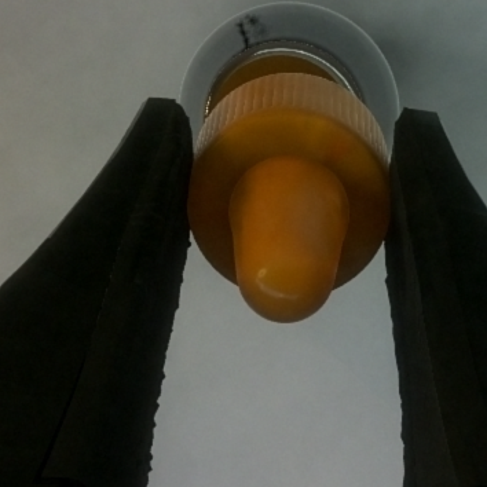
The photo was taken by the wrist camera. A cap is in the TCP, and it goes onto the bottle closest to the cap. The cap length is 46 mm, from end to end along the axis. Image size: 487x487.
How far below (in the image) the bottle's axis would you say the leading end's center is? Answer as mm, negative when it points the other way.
5.7
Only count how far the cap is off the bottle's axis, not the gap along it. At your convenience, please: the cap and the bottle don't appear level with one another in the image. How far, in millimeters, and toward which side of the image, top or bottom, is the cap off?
Toward the bottom, 5.7 mm
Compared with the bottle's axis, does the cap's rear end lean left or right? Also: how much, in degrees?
0.1° left
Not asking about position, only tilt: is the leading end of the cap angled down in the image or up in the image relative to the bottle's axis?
up
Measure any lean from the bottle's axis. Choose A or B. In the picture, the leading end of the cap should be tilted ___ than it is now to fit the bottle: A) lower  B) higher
A
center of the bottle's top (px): [281, 127]
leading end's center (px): [292, 165]
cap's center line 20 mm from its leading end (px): [289, 211]
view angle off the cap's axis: 19.1°
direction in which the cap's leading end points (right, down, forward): [-0.05, -0.34, 0.94]
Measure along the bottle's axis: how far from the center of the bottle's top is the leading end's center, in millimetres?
Unclear from nearly end-on: about 0 to 15 mm. A side view would help.
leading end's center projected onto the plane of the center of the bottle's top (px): [293, 159]
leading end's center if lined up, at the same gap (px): [279, 130]
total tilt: 13.8°
